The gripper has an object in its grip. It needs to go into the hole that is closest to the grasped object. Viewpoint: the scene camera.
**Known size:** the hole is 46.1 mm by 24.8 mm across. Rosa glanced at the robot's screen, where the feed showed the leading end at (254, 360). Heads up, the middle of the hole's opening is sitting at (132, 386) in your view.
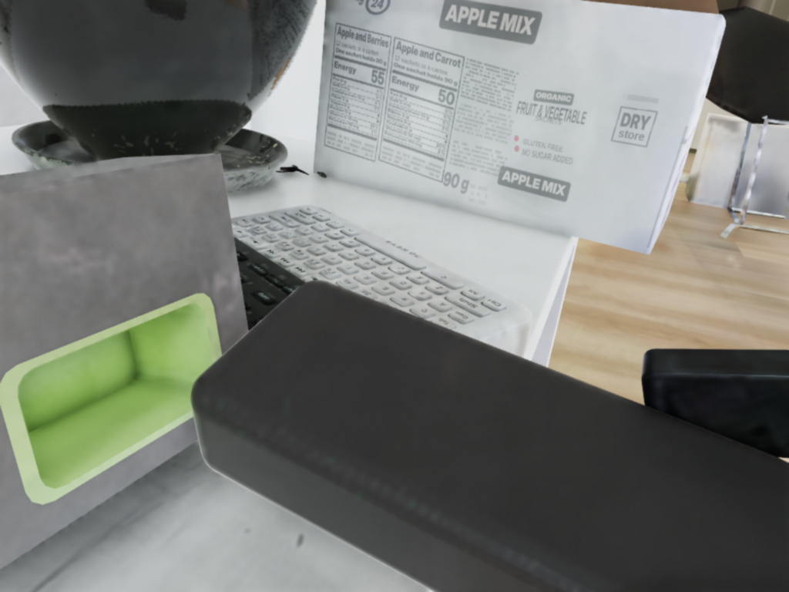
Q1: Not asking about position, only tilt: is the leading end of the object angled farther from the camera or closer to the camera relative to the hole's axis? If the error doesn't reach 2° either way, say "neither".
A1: Closer

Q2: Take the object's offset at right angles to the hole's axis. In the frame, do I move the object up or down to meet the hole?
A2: down

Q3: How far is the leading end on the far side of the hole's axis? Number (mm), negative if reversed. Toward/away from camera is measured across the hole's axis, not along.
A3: 16.3

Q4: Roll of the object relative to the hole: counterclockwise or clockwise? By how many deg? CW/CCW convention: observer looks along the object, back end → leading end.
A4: 15° counterclockwise

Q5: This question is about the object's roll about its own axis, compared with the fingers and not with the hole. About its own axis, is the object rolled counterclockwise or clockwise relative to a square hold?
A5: Clockwise
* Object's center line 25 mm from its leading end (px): (349, 404)
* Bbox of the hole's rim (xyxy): [12, 298, 218, 497]
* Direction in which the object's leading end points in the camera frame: [-0.88, -0.34, 0.34]
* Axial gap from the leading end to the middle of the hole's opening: 17.1 mm
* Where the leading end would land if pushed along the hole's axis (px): (198, 351)
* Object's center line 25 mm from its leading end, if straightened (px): (347, 375)
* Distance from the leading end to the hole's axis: 19.3 mm
